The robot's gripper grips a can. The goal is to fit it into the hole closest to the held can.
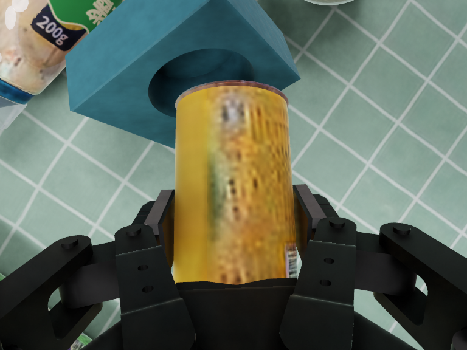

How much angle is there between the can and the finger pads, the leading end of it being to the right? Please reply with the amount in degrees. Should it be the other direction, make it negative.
+1
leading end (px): (231, 105)

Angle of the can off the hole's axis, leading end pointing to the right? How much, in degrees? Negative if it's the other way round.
+14

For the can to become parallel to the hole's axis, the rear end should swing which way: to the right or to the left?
right
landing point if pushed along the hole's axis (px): (222, 73)
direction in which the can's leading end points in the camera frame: [-0.02, -0.98, 0.19]
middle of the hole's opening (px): (202, 88)

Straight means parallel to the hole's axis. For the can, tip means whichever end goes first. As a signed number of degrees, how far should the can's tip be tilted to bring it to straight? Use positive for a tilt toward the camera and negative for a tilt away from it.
-10°

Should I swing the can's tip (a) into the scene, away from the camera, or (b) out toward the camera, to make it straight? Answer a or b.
a
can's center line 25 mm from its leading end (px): (233, 159)

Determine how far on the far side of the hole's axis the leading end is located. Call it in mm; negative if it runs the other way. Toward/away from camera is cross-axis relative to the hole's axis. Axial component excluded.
-6.5
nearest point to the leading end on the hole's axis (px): (211, 119)
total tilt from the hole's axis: 17 degrees
